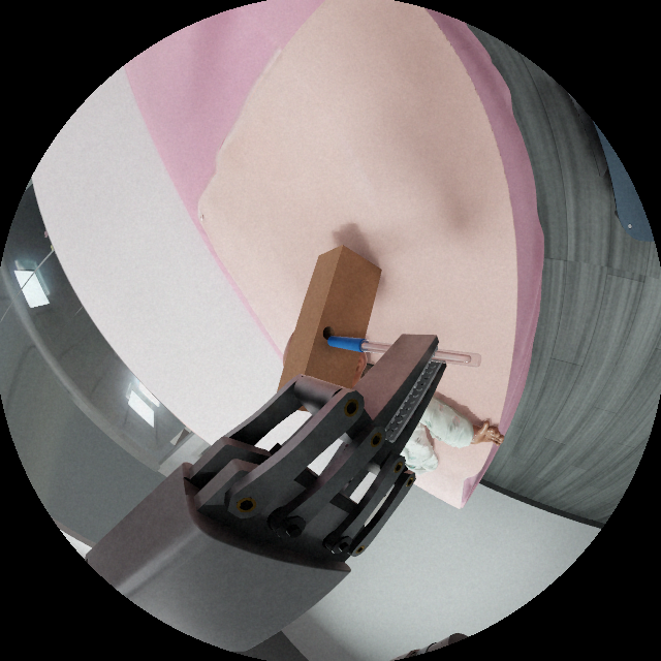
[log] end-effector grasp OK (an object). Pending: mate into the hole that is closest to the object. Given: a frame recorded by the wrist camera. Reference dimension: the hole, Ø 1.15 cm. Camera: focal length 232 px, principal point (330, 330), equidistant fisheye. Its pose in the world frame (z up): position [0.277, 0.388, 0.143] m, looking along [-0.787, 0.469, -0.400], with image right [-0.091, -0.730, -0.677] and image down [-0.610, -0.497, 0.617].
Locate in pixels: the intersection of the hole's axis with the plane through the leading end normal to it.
(330, 333)
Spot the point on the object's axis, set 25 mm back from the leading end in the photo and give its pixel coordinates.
(349, 343)
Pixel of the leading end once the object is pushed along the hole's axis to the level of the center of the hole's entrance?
(330, 340)
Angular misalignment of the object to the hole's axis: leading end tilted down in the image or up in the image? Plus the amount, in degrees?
0°
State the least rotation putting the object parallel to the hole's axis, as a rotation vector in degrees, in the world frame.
[-1, -1, 1]
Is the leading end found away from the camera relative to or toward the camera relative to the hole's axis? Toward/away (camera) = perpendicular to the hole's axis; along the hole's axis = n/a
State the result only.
away
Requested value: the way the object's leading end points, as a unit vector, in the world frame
[-0.57, 0.82, 0.02]
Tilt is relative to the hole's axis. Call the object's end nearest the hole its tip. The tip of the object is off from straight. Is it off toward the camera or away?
toward
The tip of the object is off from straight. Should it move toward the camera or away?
away
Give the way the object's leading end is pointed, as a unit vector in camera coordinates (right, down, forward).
[-0.56, -0.04, 0.83]
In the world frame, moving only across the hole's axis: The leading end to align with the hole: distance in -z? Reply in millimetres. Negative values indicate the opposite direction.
2.8
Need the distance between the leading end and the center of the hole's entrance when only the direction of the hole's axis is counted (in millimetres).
2.1
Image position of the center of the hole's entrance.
(328, 333)
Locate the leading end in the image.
(331, 341)
